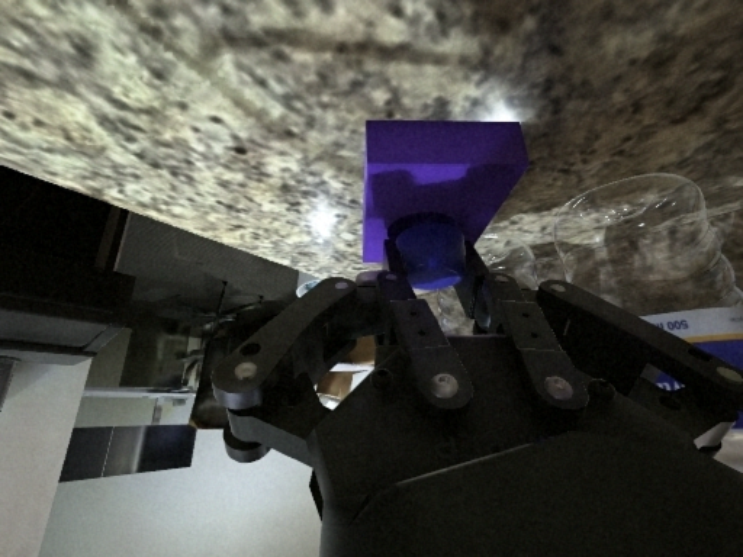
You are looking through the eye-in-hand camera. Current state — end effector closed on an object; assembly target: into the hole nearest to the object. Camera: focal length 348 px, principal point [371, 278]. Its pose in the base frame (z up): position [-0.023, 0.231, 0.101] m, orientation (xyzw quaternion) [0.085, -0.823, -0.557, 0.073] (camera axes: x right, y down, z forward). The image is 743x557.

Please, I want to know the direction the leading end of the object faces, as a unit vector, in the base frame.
[-0.04, 0.05, -1.00]
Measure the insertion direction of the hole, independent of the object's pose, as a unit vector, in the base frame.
[0.00, 0.00, -1.00]
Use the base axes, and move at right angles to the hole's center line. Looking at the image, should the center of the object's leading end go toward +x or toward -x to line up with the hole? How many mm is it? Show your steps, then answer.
Move to the right ≈ -3.0 mm, along [-0.92, -0.40, 0.00]
Move further from the camera ≈ -1.8 mm, along [-0.40, 0.92, 0.00]
x: -3.0 × -0.92 + -1.8 × -0.4 = 3.5 mm
Final answer: 3.5 mm +x
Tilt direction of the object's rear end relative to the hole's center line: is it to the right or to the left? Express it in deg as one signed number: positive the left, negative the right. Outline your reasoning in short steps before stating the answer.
Leading end at [429, 240]
20 mm back along its center line: [432, 279]
If it were straight, that would be at [433, 280]
The difference has a component of 0.9 px to the left
At about 2.28 px/mm, that's 0.9 / 2.28 = 0.4 mm
Its rear end leans asin(0.4 / 20) = 1° that way, so its leading end points to the right
Final answer: 1
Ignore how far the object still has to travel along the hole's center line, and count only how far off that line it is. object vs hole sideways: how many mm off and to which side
3.0 mm, right
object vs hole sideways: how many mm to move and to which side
3.0 mm, left
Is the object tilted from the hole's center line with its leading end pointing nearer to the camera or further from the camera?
further
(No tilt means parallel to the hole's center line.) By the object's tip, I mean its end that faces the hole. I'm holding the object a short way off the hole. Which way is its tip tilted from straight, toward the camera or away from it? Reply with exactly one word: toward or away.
away
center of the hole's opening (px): [421, 231]
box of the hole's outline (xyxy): [387, 212, 457, 246]
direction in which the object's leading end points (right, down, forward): [0.00, -0.91, 0.42]
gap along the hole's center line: 4.6 mm
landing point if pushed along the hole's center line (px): [428, 232]
